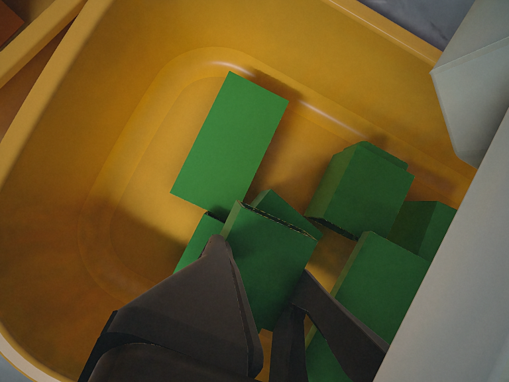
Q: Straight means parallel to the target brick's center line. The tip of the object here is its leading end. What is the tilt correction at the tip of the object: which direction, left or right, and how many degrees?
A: Right, 4°
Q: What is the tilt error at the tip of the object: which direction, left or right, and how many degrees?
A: Left, 4°
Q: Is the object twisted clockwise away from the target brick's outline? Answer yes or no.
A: No
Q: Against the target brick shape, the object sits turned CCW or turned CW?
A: CCW
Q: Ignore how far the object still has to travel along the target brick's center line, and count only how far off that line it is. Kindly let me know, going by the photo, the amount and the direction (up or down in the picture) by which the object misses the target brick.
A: Up, 6.5 mm
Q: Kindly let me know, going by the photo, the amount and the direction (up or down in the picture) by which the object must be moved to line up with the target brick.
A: Down, 6.5 mm
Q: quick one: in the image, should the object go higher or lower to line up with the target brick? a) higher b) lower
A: b
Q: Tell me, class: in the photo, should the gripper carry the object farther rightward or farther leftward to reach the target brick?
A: It should carry it farther leftward.
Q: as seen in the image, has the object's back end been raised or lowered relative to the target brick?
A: it's been lowered.
